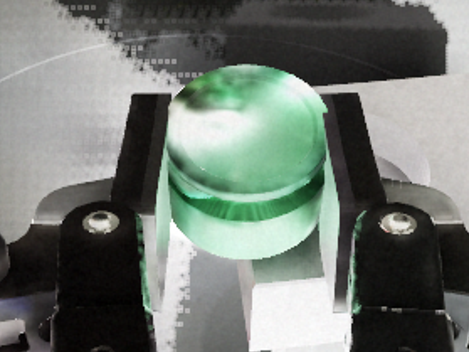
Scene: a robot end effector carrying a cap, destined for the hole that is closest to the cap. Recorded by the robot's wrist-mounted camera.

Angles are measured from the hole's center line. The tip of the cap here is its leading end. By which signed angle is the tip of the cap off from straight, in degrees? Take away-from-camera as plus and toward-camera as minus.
+3°
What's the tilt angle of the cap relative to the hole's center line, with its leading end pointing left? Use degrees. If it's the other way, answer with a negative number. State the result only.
-1
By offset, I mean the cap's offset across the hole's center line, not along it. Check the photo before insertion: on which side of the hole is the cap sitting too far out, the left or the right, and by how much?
The left, 20.3 mm
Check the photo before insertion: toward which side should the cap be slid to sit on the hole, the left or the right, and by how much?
The right, 20.3 mm
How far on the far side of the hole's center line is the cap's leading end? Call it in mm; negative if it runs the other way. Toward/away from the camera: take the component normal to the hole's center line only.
-12.5
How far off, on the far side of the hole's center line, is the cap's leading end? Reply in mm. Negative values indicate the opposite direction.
-12.5
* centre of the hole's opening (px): [352, 167]
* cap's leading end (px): [245, 191]
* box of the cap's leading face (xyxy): [165, 130, 325, 260]
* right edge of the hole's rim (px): [430, 173]
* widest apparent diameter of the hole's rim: 156 px
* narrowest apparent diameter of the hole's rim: 117 px
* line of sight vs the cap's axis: 36°
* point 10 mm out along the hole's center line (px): [357, 134]
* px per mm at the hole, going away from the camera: 3.7
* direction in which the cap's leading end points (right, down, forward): [0.01, 0.77, 0.63]
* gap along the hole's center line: 4.5 mm
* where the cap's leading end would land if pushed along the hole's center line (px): [245, 206]
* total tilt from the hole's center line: 3°
